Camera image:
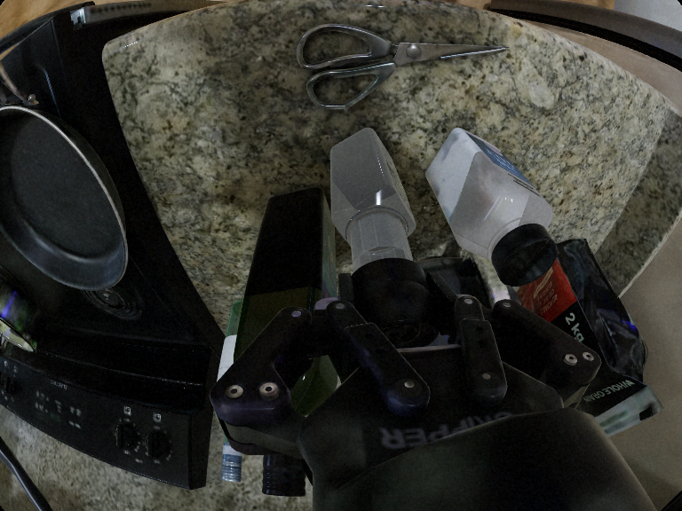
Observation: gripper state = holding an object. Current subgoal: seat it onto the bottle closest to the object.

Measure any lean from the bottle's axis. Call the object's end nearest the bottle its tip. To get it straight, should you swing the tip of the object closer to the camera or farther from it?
farther
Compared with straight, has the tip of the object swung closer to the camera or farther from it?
closer
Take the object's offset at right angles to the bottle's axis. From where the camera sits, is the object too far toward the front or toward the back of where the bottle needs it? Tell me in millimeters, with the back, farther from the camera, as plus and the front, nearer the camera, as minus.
-8.5 mm
